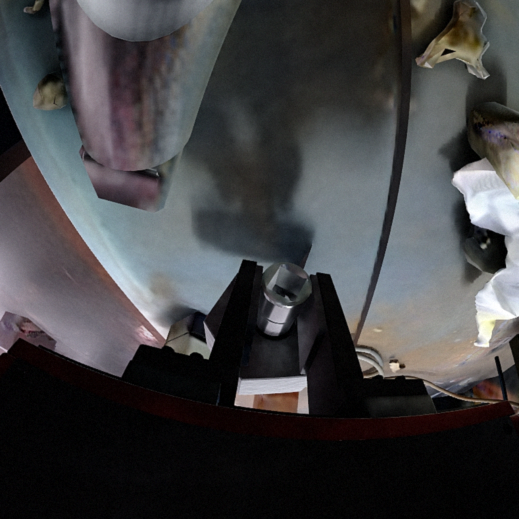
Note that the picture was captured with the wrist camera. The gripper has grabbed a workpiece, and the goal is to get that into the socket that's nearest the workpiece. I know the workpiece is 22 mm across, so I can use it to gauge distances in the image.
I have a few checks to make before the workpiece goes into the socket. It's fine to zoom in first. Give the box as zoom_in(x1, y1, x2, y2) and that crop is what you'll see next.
zoom_in(220, 260, 330, 370)
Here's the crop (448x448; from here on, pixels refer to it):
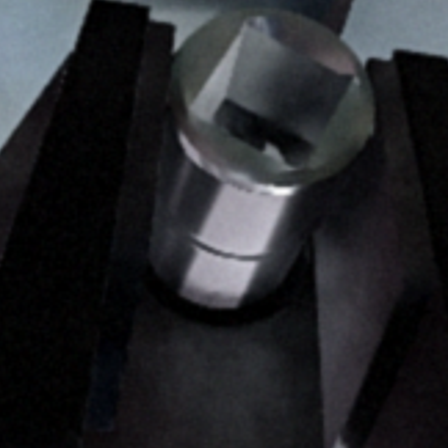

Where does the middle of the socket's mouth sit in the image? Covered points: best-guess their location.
(220, 244)

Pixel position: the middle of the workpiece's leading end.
(219, 240)

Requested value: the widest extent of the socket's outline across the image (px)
182 px

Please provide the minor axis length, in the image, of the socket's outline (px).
156 px

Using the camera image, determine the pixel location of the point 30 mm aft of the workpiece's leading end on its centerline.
(260, 129)

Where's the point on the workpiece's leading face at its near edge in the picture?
(197, 306)

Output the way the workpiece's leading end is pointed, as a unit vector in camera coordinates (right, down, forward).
[-0.10, 0.59, 0.80]

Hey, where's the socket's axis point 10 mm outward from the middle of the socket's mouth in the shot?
(232, 206)

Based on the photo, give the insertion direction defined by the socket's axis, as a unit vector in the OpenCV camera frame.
[-0.11, 0.66, 0.75]

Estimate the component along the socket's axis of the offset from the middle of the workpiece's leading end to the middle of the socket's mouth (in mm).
0.9 mm

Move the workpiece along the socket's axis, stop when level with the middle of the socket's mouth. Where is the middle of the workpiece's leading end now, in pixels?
(218, 243)

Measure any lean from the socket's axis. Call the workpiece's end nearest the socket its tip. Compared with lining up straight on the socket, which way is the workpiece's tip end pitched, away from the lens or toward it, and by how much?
Away from the lens, 5°

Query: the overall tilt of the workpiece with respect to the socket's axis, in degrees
5°
